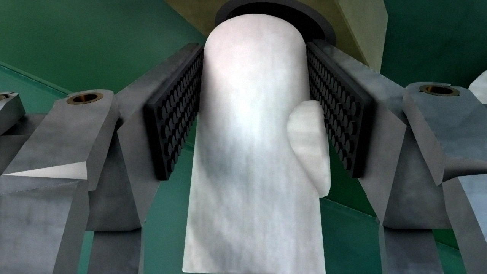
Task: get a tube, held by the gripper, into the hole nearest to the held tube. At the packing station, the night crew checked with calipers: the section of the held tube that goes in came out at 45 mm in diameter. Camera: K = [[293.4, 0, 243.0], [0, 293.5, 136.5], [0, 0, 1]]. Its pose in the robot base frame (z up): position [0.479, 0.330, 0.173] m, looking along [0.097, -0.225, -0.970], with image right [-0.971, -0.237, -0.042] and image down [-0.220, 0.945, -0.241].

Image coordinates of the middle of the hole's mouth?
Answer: [273, 38]
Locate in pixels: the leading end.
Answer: [254, 49]
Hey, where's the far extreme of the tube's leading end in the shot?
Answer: [250, 78]
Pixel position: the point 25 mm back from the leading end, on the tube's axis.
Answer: [254, 96]
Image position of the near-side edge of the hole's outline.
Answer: [283, 4]
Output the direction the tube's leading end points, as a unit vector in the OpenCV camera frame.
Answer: [0.02, -0.91, 0.42]
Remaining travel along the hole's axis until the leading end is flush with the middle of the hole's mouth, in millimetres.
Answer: 8.2 mm
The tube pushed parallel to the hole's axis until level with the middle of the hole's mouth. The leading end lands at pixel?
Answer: [258, 34]
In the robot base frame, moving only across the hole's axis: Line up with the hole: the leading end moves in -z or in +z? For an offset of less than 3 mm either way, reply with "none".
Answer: none
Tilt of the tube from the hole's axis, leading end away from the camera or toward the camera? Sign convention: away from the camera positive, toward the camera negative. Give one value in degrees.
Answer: 12
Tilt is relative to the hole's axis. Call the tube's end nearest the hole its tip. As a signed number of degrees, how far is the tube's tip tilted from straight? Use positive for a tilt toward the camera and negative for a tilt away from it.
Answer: -12°
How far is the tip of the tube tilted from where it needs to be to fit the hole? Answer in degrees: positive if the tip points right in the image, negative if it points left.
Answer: -11°
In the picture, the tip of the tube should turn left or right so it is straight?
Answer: right
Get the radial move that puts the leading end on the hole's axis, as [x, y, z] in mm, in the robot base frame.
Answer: [-6.9, 0.0, -1.1]
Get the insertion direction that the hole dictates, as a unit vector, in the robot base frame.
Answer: [0.00, -1.00, 0.00]
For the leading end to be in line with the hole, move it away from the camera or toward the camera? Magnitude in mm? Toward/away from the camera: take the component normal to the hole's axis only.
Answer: away, 0.4 mm
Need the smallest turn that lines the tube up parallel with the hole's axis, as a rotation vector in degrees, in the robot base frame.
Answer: [-11, 0, -13]
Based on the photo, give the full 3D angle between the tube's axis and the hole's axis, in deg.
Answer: 17°
